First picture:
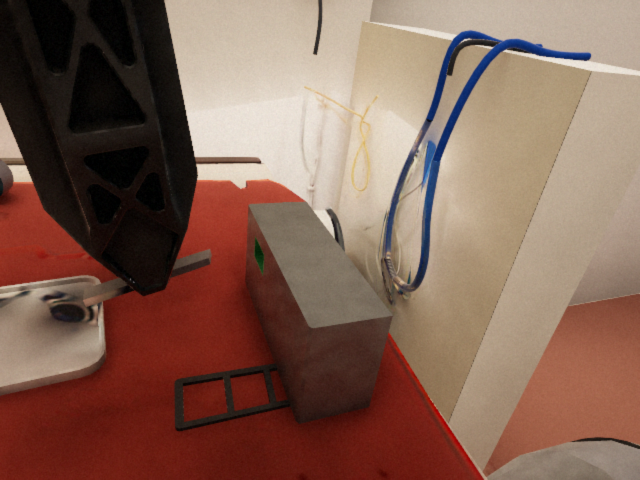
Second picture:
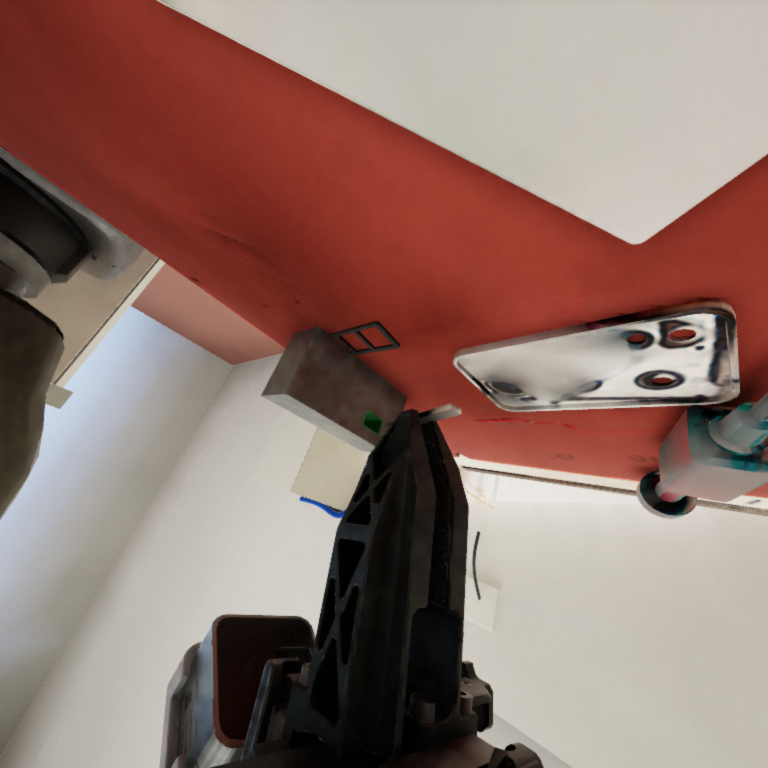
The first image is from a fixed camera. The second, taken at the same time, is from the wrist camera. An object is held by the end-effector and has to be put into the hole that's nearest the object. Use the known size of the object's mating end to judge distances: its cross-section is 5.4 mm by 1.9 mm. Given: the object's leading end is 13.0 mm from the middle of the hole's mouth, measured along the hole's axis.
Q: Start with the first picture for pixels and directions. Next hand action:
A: Swing the object's rear end 14° up in the image, pivoting on its leading end. Twist it 9° clockwise, as seen from its rear end. Shift the object 3.9 mm farther from the camera. Then guide it straight in.
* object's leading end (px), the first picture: (213, 255)
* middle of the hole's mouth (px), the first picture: (259, 255)
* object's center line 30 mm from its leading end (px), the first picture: (89, 295)
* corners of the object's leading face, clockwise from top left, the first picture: (210, 248), (214, 254), (216, 261), (211, 255)
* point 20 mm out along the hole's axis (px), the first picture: (184, 262)
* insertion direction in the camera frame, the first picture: [0.93, -0.07, 0.36]
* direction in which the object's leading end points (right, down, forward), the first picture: [0.88, -0.31, 0.37]
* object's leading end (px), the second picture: (389, 428)
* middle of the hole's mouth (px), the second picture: (373, 422)
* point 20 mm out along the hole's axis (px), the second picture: (410, 424)
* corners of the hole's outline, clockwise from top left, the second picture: (368, 410), (382, 420), (378, 434), (363, 424)
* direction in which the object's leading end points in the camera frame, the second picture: [-0.67, 0.29, 0.68]
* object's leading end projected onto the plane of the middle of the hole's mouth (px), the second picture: (366, 426)
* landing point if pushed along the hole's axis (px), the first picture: (261, 250)
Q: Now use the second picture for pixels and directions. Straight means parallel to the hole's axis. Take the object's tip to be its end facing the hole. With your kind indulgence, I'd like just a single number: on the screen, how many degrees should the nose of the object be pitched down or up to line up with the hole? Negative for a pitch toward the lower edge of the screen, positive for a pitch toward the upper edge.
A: +13°
